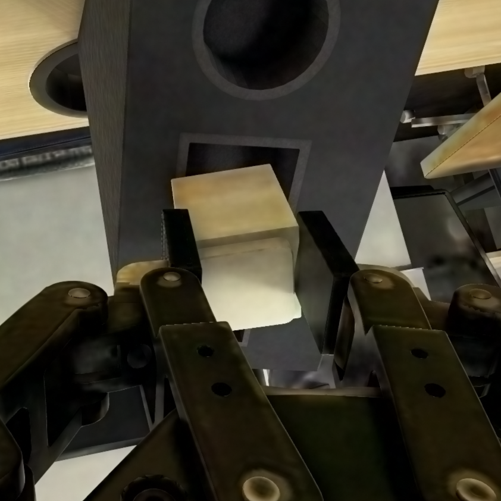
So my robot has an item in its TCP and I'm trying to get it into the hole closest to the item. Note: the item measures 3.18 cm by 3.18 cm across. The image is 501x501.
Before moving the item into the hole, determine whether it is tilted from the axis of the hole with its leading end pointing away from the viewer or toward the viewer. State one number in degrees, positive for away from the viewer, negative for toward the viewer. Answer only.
1.0
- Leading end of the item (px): [224, 213]

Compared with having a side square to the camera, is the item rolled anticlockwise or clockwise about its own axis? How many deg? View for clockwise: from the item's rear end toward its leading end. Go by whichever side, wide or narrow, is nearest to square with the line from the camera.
Clockwise, 7.6°

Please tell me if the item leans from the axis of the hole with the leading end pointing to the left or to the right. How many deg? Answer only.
Left, 0.9°

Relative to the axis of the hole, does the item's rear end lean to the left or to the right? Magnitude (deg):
Right, 0.9°
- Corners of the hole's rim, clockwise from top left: [189, 142], [300, 148], [278, 241], [178, 236]

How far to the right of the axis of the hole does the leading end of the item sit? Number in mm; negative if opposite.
-5.4

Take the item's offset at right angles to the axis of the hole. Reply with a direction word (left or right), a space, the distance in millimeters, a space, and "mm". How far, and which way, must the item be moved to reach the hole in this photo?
right 5.4 mm
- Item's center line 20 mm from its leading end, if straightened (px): [232, 247]
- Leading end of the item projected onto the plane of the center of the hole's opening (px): [221, 198]

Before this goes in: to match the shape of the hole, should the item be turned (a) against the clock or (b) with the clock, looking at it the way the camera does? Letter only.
b

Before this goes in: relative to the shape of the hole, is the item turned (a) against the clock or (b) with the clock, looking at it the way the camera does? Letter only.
a

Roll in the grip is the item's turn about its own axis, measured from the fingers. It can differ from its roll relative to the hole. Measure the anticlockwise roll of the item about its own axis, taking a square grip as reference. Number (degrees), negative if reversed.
9.5
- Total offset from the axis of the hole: 5.4 mm
